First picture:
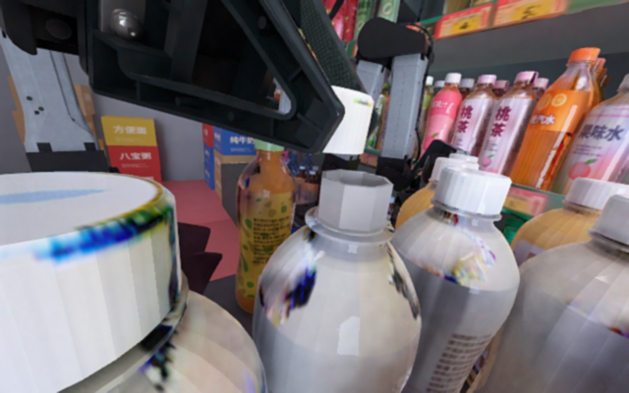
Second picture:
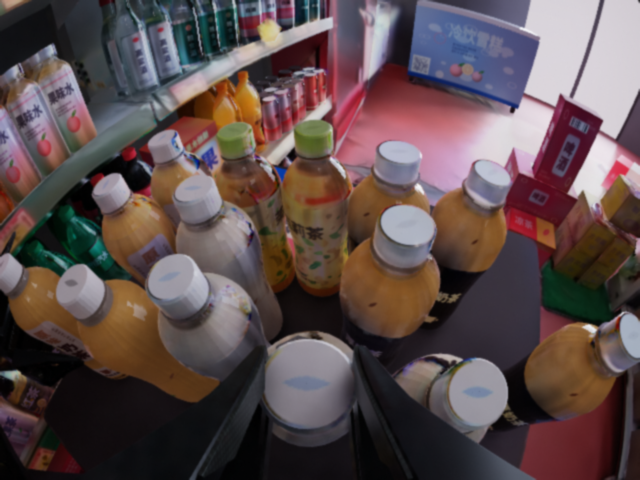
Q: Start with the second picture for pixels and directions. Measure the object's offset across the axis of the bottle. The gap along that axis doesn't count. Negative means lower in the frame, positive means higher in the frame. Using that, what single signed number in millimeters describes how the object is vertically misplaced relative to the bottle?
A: -13.9 mm

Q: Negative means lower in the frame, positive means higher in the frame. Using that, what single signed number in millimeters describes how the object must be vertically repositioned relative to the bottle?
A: +13.9 mm

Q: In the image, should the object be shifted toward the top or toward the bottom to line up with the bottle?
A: Toward the top

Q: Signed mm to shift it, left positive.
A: 3.8 mm

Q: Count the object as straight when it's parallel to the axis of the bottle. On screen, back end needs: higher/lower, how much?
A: Lower, 3°
